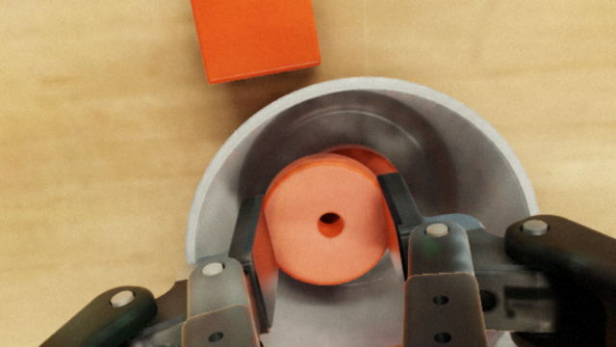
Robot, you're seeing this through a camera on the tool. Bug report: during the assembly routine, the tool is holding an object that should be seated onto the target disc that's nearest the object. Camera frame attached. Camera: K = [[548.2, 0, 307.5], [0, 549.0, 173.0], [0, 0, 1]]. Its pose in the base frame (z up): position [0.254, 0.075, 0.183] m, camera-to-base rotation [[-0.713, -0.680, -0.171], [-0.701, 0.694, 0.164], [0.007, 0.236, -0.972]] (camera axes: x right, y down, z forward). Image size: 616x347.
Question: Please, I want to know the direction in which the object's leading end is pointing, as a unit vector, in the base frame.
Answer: [0.03, -0.04, -1.00]

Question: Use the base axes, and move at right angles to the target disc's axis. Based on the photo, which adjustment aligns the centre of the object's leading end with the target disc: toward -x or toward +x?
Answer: -x

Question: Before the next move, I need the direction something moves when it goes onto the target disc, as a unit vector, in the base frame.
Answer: [0.00, 0.00, -1.00]

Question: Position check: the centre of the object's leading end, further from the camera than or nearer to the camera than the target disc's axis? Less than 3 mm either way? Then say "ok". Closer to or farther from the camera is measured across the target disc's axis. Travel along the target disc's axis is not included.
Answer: Nearer

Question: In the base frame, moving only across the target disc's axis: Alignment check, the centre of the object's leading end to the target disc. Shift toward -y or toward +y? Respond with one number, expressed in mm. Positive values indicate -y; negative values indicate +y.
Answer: 4.6

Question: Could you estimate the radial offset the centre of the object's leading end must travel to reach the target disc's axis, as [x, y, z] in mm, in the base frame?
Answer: [-7.5, -4.6, 0.0]

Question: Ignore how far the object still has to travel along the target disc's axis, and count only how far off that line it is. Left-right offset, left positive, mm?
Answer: 8.0 mm

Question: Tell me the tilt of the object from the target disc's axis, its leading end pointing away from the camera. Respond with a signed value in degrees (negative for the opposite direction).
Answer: -3
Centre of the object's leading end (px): [325, 213]
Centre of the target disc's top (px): [350, 205]
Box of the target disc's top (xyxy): [291, 149, 408, 259]
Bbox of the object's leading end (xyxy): [262, 152, 388, 270]
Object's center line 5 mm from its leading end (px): [325, 219]
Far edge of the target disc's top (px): [360, 259]
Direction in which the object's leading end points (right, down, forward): [0.00, -0.29, 0.96]
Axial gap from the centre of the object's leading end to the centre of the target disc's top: 14.2 mm
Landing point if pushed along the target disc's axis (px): [323, 199]
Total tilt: 3°
